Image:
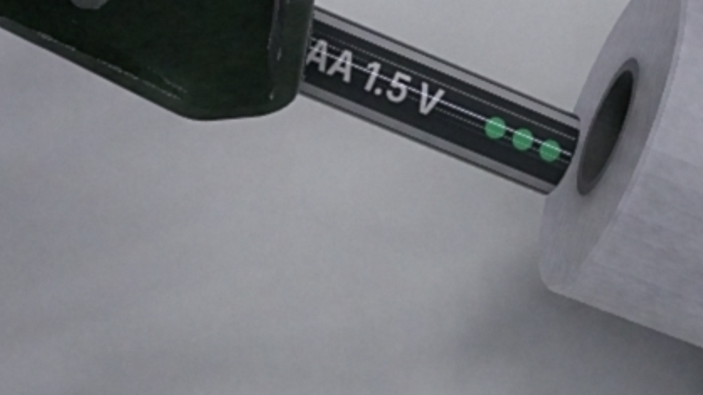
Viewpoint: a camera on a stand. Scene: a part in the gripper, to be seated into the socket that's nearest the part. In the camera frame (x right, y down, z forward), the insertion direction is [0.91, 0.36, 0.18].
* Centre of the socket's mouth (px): (607, 126)
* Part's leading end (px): (564, 157)
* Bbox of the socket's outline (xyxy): [581, 69, 633, 183]
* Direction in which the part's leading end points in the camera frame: [0.90, 0.39, 0.22]
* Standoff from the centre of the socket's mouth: 3.0 mm
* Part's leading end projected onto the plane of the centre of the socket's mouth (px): (587, 166)
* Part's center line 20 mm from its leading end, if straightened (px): (407, 96)
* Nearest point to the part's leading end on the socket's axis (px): (584, 117)

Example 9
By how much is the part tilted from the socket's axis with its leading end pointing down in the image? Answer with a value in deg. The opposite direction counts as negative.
1

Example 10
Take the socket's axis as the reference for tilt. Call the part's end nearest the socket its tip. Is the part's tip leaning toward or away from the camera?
It's leaning away from the camera.

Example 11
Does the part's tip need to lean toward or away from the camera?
It needs to lean toward the camera.

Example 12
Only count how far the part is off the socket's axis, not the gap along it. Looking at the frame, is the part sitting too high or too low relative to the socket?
Too low
